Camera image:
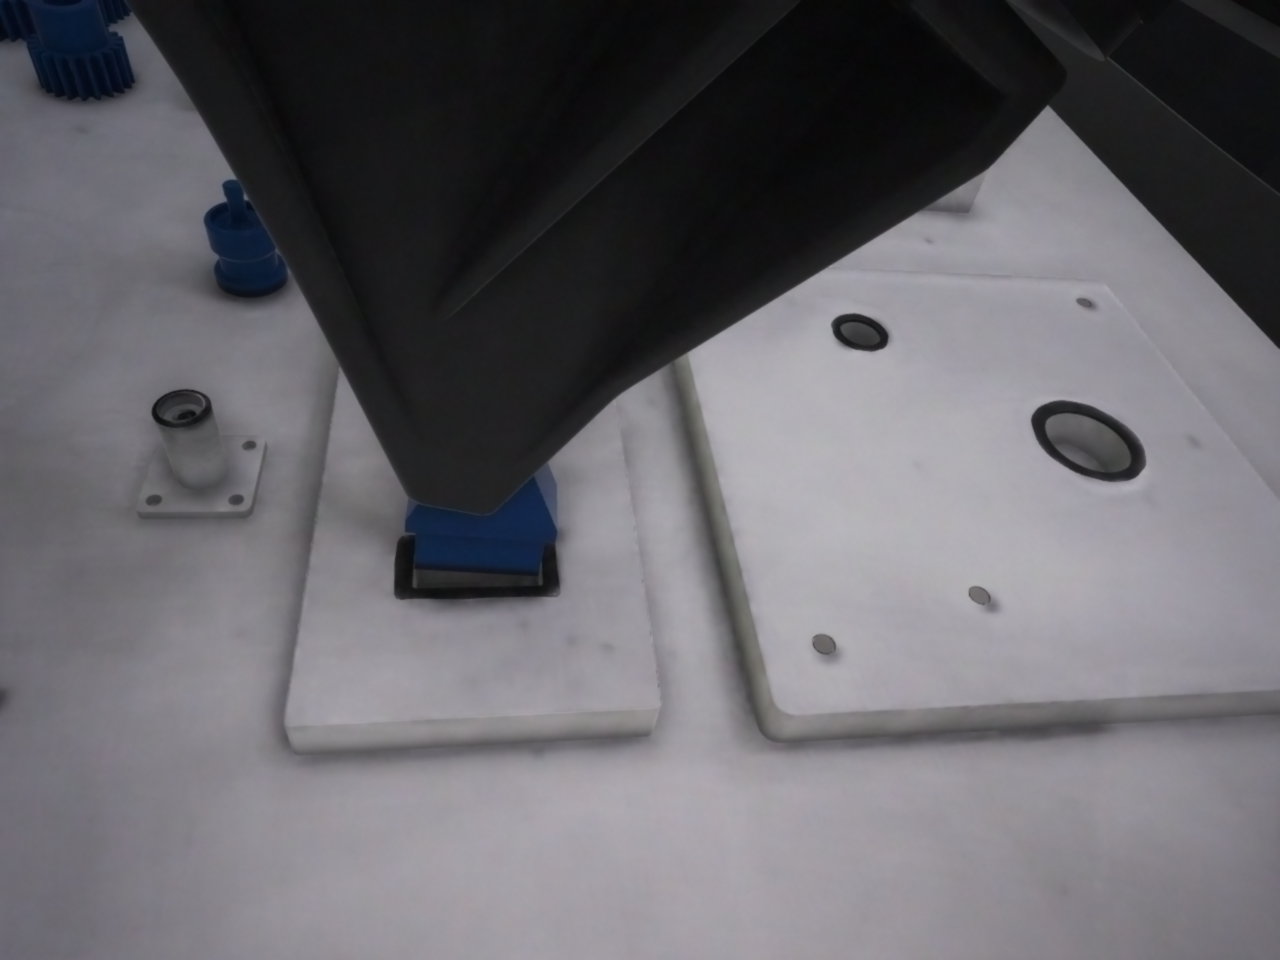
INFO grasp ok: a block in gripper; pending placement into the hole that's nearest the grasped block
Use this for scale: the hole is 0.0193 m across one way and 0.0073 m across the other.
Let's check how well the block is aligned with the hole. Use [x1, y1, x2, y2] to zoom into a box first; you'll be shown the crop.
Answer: [360, 430, 600, 670]
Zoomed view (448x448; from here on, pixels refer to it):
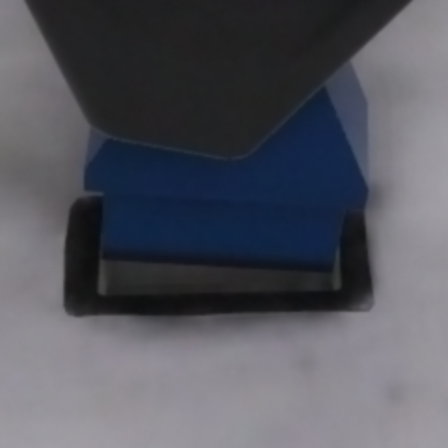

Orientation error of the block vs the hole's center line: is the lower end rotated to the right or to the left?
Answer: left

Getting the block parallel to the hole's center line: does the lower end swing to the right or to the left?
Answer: right

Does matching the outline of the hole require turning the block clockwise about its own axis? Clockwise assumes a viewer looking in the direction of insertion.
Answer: no

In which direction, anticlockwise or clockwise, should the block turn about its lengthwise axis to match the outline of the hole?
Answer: anticlockwise

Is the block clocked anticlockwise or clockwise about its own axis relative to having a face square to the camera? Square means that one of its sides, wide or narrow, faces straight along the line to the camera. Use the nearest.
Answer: anticlockwise

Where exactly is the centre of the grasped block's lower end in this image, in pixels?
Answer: (220, 235)

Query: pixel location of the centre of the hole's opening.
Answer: (221, 256)

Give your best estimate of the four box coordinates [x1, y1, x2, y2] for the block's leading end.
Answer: [101, 196, 333, 273]

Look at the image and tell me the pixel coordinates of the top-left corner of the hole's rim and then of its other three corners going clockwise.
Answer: (101, 222), (338, 219), (342, 290), (96, 296)

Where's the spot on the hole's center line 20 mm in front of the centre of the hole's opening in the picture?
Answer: (220, 89)

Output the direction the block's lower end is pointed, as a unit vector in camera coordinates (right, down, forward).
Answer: [-0.20, 0.67, 0.71]

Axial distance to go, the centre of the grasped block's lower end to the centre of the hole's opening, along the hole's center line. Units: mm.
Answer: 2 mm

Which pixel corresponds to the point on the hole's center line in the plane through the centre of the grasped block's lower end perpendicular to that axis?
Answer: (221, 240)

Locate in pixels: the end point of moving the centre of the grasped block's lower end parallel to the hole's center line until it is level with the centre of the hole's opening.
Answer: (220, 251)

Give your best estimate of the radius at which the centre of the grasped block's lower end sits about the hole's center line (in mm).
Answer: 1 mm
